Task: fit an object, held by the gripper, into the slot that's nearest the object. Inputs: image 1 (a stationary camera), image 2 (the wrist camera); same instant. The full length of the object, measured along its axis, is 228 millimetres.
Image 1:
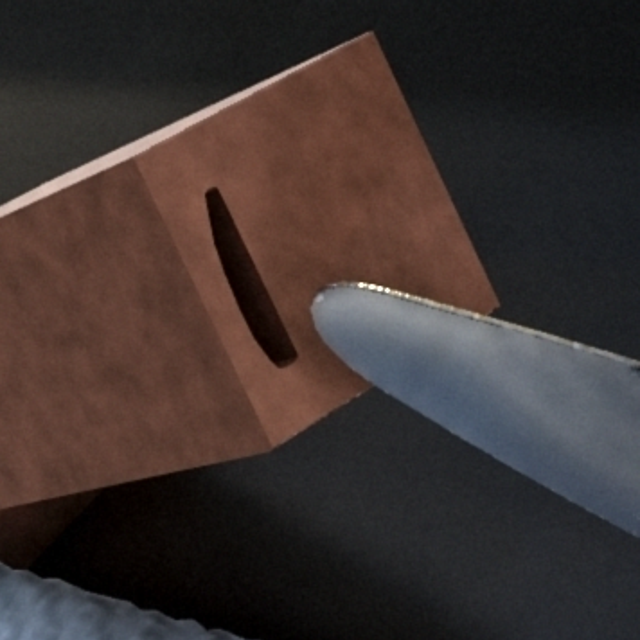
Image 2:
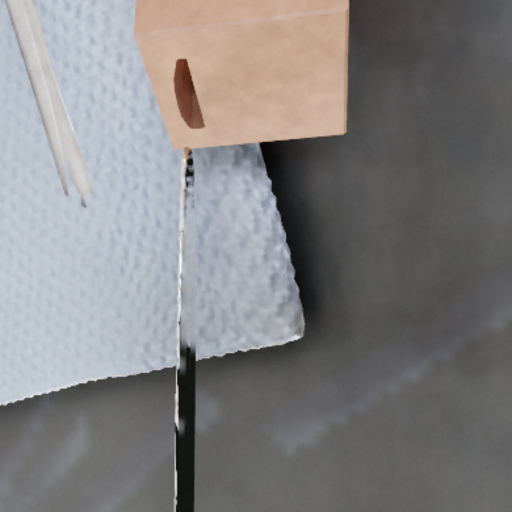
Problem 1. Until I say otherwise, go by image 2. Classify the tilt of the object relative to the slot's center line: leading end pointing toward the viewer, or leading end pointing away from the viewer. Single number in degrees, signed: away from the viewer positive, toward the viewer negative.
-31.3
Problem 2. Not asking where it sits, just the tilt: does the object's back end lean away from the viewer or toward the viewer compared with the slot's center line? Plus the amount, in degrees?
away, 31.3°
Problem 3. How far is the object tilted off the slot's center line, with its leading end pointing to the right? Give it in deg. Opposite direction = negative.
-0.9
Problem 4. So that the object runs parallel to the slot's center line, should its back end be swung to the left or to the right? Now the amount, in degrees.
left, 0.9°
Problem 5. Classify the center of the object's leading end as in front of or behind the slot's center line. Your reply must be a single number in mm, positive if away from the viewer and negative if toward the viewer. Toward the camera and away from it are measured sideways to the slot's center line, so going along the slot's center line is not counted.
+4
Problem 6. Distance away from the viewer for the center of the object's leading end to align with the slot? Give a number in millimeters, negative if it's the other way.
-4
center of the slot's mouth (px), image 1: (244, 280)
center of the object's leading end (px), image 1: (312, 306)
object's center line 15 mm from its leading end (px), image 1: (436, 363)
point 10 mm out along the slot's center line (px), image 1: (313, 257)
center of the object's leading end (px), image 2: (187, 146)
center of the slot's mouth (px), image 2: (186, 96)
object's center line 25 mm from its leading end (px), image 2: (185, 285)
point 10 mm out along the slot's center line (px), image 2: (184, 144)
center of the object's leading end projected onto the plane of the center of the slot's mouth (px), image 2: (188, 112)
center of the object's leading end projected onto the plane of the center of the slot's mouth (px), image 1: (261, 322)
